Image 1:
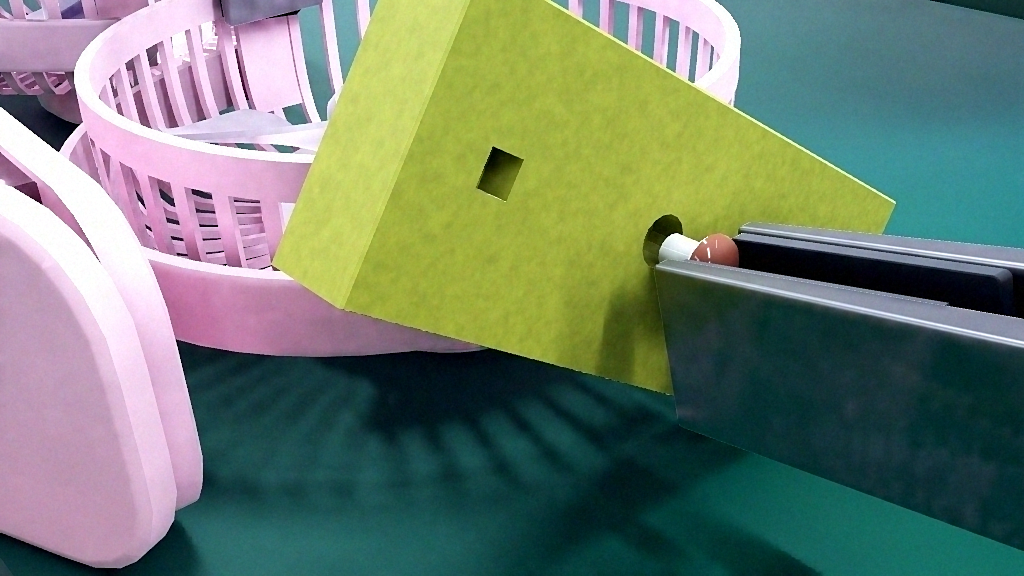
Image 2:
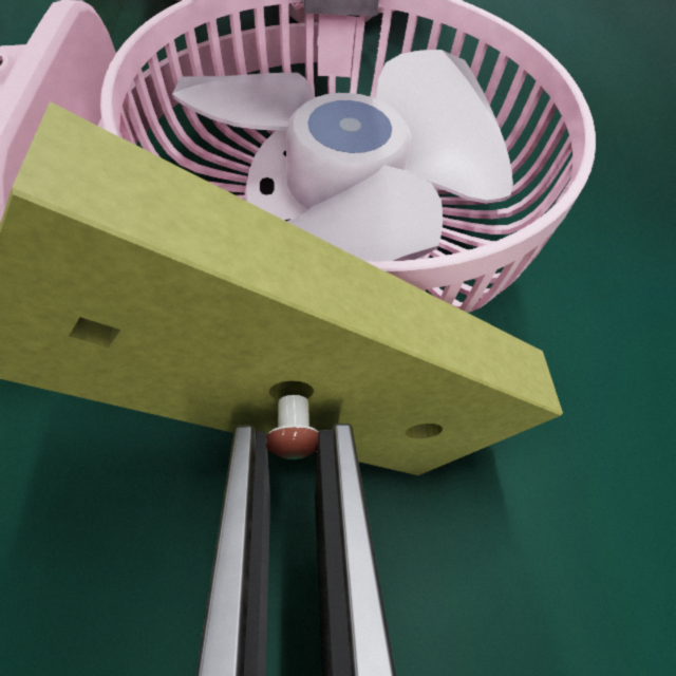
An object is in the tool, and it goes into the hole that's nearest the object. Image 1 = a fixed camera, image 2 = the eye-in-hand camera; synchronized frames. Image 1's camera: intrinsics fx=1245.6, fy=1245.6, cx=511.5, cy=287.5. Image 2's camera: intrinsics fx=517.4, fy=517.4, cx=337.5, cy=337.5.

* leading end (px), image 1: (671, 251)
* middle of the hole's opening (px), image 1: (662, 241)
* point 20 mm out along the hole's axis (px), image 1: (749, 279)
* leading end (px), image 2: (293, 402)
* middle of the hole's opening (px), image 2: (291, 391)
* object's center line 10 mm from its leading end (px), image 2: (293, 443)
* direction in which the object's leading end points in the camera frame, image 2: [-0.06, -0.83, 0.56]
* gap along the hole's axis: 1.8 mm
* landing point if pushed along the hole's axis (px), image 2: (293, 394)
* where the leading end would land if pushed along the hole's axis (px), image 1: (664, 248)
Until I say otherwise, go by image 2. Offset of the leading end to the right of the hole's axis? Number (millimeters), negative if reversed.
+0.4
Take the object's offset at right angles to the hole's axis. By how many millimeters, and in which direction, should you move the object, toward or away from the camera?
1.5 mm toward the camera
